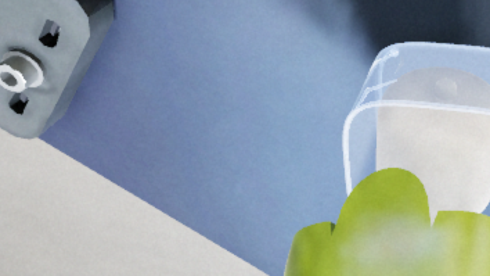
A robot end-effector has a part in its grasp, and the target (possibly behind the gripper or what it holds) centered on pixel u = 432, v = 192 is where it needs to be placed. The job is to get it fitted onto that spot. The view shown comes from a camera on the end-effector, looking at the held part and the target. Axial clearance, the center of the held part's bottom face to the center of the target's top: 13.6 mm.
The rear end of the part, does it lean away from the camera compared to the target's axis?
yes
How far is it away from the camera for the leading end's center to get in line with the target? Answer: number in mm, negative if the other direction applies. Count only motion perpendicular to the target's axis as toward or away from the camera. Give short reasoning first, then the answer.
Leading end at [422, 234], target at [432, 192]
Gap along the axis ≈ 13.6 mm
Pushed straight on, it lands at [430, 185]
Its miss has a component of 7.2 px toward the camera
Scale that way ≈ 3.03 px/mm
Offset = 7.2 / 3.03 = 2.4 mm
=> +2.4
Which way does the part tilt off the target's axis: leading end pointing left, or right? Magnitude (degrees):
left, 5 degrees
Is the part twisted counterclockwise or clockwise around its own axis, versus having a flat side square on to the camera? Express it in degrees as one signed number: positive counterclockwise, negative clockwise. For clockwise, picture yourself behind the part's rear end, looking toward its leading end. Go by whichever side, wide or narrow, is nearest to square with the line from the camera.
+18
